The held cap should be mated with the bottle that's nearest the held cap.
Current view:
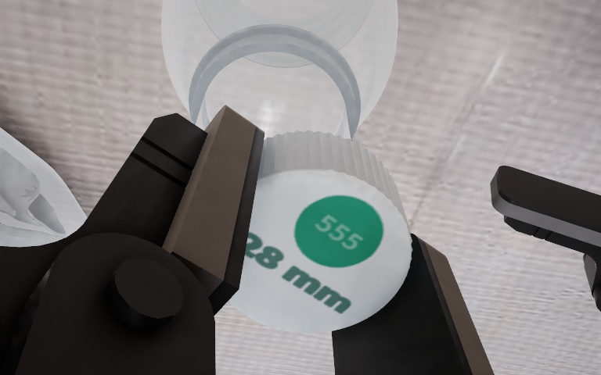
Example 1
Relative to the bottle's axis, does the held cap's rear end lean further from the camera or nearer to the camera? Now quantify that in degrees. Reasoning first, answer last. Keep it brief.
If it were straight, the held cap would be seen about 40° from end-on
It's seen about 34° from end-on
Its rear end leans 40 - 34 = 6° nearer to the camera, so its leading end points further from the camera
Answer: Nearer, 6°
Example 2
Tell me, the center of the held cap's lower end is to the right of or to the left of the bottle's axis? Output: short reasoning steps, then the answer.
Leading end at (306, 214), bottle at (271, 156)
Gap along the axis ≈ 3.8 mm
Pushed straight on, it lands at (306, 199)
Its miss has a component of 36.9 px to the right
Scale that way ≈ 5.99 px/mm
Offset = 36.9 / 5.99 = 6.2 mm
Answer: Right
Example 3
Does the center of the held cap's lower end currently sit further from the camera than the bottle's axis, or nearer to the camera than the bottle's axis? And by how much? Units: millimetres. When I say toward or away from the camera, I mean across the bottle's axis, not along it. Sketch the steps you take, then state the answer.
Leading end at (306, 214), bottle at (271, 156)
Gap along the axis ≈ 3.8 mm
Pushed straight on, it lands at (306, 199)
Its miss has a component of 41.7 px further from the camera
Scale that way ≈ 4.81 px/mm
Offset = 41.7 / 4.81 = 8.7 mm
Answer: Further, 8.7 mm
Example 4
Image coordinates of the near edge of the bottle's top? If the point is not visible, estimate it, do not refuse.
(273, 81)
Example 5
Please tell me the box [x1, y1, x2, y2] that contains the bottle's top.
[191, 81, 352, 217]
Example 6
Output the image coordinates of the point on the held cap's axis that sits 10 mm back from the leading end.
(306, 251)
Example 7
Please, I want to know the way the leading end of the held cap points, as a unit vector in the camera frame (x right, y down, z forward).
[0.01, -0.51, 0.86]
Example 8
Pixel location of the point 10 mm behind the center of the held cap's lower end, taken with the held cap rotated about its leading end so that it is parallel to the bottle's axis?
(306, 256)
